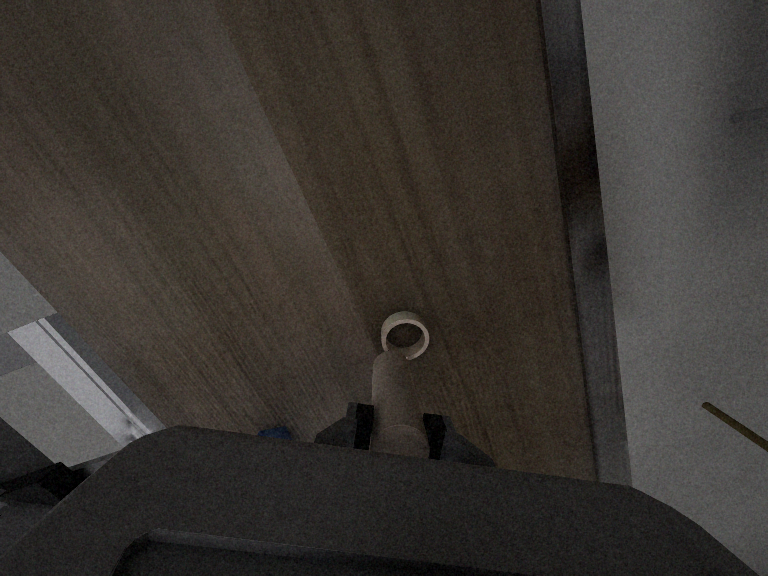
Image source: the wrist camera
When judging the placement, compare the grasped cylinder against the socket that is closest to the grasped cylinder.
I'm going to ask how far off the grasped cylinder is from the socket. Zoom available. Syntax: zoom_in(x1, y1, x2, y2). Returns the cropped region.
zoom_in(220, 260, 520, 560)
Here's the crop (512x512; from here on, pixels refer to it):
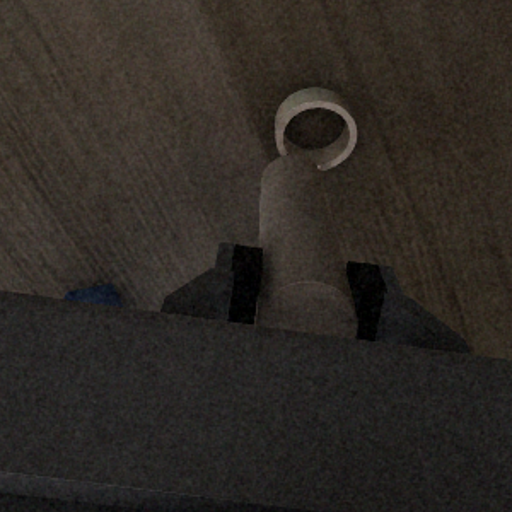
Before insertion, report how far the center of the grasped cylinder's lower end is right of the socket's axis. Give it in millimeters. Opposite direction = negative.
-15
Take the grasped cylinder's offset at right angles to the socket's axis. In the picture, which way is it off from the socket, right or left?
left
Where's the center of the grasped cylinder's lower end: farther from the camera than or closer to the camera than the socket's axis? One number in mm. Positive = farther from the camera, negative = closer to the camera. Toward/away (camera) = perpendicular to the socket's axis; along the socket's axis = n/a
+15
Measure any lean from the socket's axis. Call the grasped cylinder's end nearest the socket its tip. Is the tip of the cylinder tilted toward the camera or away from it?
away
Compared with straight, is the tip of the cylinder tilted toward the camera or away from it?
The tip is tilted 11° away from the camera.
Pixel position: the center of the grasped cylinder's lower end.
(291, 182)
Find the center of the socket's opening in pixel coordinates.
(316, 137)
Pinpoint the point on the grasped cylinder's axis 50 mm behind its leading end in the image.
(297, 247)
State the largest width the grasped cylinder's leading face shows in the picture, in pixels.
62 px
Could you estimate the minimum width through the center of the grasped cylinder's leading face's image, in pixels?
57 px
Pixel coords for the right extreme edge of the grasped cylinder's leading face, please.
(322, 178)
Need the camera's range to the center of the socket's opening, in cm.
23.1 cm
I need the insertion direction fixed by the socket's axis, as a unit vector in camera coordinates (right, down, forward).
[-0.04, -0.37, 0.93]
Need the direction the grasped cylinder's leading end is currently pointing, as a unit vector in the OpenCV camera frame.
[-0.02, -0.19, 0.98]
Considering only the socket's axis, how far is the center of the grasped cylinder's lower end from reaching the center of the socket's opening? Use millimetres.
13 mm
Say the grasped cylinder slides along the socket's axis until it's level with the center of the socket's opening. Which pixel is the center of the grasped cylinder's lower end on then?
(290, 166)
